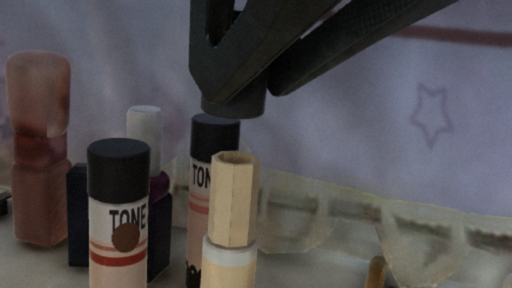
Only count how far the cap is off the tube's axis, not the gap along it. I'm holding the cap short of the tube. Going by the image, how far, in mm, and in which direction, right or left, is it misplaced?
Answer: 2 mm, left
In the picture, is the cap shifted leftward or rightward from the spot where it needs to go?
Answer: It's shifted leftward.
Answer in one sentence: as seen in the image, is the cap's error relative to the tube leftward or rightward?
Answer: Its error is leftward.
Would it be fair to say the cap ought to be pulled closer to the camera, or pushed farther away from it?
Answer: pulled
